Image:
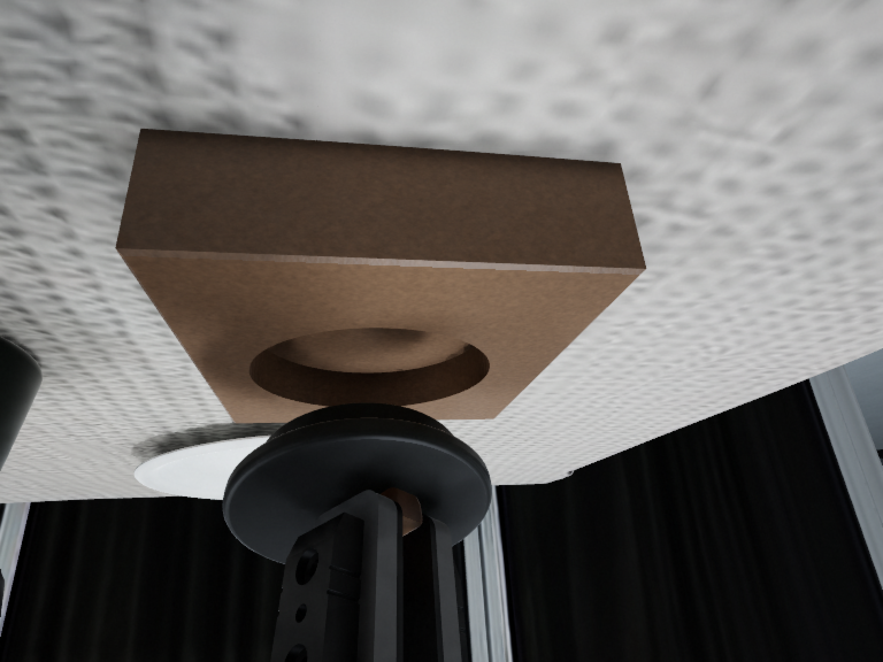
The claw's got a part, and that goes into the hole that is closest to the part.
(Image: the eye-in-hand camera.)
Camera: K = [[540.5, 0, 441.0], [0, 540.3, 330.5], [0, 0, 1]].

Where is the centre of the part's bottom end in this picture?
(362, 466)
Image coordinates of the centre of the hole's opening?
(372, 375)
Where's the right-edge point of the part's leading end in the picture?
(460, 461)
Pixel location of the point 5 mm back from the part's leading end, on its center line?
(362, 484)
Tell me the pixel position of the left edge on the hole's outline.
(251, 377)
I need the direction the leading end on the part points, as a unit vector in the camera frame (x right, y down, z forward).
[-0.11, -0.67, 0.73]
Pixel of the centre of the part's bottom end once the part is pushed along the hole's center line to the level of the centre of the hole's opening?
(361, 375)
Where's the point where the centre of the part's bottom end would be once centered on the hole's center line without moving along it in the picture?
(373, 466)
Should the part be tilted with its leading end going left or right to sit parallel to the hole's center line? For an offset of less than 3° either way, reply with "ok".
ok
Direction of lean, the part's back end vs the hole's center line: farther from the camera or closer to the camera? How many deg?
23.8° closer
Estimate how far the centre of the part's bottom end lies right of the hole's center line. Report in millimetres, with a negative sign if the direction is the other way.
-3
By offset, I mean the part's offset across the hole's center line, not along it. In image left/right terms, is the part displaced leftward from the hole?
Yes
